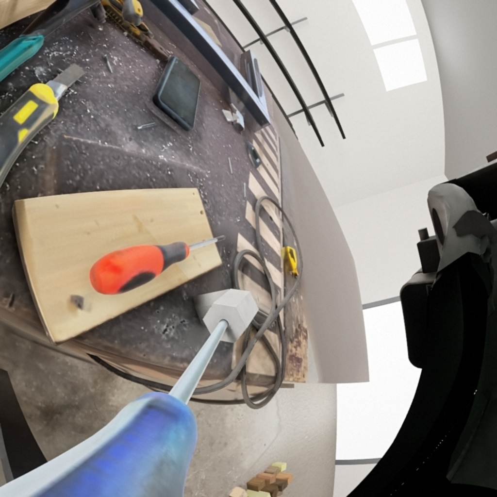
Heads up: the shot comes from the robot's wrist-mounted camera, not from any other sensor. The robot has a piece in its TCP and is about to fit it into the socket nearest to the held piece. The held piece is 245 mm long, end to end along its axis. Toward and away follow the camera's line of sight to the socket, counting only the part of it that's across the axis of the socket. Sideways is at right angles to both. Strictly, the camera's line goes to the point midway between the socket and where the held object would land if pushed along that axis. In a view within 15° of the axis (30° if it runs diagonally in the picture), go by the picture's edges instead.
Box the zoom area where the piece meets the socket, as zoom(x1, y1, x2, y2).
zoom(170, 280, 270, 380)
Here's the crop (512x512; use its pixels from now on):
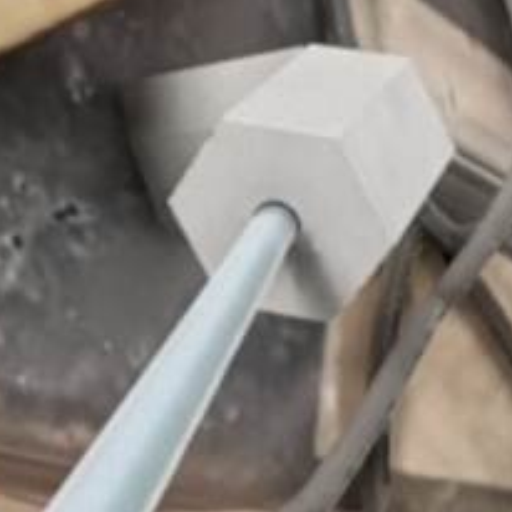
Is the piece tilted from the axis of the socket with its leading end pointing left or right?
left
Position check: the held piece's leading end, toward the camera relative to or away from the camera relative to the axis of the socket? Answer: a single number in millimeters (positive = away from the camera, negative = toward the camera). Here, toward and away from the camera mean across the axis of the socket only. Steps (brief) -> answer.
Leading end at (276, 223), socket at (277, 223)
Gap along the axis ≈ 3.3 mm
Pushed straight in, it lands at (283, 215)
Its miss has a component of 10.2 px toward the camera
Scale that way ≈ 5.03 px/mm
Offset = 10.2 / 5.03 = 2.0 mm
=> -2.0
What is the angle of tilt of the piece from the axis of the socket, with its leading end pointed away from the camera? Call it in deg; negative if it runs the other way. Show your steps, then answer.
Leading end at (276, 223)
50 mm back along its center line: (225, 318)
If it were straight, that would be at (142, 370)
The difference has a component of 83.4 px toward the camera
At about 5.93 px/mm, that's 83.4 / 5.93 = 14.1 mm
Its tail end leans asin(14.1 / 50) = 16° that way, so its leading end points away from the camera
=> 16
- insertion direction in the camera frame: [0.26, -0.12, 0.96]
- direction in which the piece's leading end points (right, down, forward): [0.03, 0.06, 1.00]
